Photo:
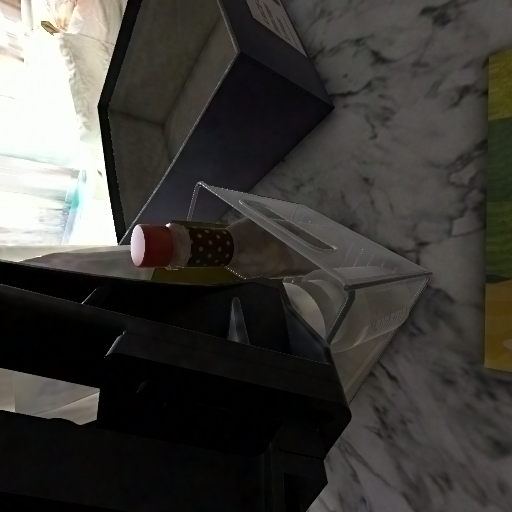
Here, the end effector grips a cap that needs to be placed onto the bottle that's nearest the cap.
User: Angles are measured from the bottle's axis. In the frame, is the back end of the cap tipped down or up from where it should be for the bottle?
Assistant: down

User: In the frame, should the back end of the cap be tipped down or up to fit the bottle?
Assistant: up

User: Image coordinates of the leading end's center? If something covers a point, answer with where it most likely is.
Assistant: [289, 324]

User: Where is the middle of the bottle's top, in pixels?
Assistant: [306, 314]

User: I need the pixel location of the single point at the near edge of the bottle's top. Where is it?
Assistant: [334, 307]

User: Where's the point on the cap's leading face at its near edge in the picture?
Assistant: [323, 316]

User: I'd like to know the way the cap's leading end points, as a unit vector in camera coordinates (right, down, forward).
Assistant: [0.71, -0.06, 0.70]

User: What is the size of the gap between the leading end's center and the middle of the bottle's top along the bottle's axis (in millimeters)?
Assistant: 17.1 mm

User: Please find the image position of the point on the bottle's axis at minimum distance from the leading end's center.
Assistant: [287, 319]

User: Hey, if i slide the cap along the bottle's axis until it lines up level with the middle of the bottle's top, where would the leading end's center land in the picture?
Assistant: [308, 319]
